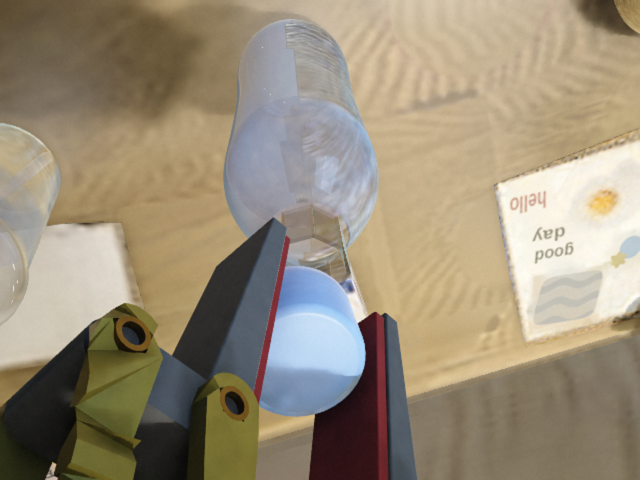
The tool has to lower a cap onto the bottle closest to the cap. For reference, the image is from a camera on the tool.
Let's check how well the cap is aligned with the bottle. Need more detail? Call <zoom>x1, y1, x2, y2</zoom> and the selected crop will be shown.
<zoom>120, 130, 430, 440</zoom>
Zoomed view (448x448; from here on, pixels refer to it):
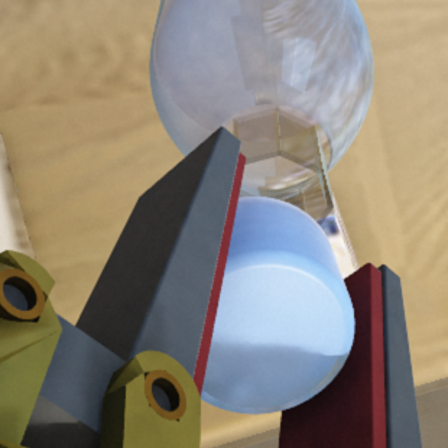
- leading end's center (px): [249, 273]
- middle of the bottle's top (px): [272, 202]
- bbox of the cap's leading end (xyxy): [161, 194, 333, 348]
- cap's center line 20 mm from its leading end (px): [261, 331]
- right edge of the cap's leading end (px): [334, 264]
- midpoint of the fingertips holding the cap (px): [270, 249]
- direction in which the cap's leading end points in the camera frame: [-0.14, -0.36, 0.92]
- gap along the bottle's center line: 3.01 cm
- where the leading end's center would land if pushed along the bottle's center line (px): [245, 183]

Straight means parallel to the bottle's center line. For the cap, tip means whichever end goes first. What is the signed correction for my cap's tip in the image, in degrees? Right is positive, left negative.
5°

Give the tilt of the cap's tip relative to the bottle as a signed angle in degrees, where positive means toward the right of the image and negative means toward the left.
-5°

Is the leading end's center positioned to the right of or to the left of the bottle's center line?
left

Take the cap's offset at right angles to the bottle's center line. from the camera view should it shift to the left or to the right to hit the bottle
to the right

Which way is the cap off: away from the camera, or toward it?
toward

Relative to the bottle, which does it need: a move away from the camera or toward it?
away

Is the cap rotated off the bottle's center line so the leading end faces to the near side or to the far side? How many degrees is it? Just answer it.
far side, 10°
